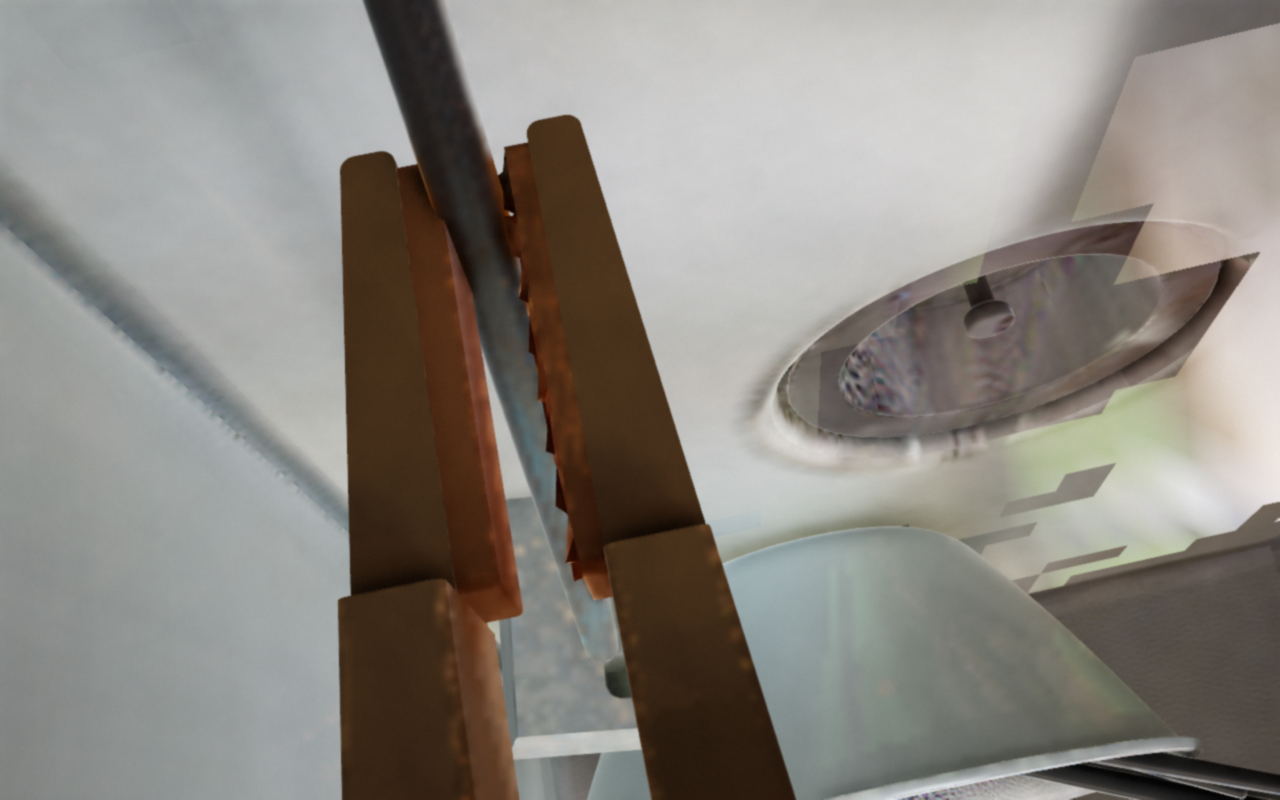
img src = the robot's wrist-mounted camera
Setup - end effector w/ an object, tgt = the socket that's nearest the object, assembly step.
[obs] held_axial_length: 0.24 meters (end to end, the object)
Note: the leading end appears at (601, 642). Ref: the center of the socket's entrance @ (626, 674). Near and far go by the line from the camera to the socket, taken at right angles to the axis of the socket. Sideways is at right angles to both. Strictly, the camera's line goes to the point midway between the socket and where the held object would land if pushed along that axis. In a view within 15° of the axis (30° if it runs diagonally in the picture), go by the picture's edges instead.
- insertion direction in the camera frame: [-0.17, 0.45, 0.88]
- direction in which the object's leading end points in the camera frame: [0.03, 0.37, 0.93]

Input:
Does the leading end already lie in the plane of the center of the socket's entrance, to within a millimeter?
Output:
no
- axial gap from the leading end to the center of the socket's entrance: 22.2 mm
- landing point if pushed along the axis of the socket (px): (588, 668)

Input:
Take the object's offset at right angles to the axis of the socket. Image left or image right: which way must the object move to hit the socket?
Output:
Image right

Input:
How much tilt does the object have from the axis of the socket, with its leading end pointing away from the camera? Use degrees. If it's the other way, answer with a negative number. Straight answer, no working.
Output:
+10

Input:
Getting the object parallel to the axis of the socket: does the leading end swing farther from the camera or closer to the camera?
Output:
closer
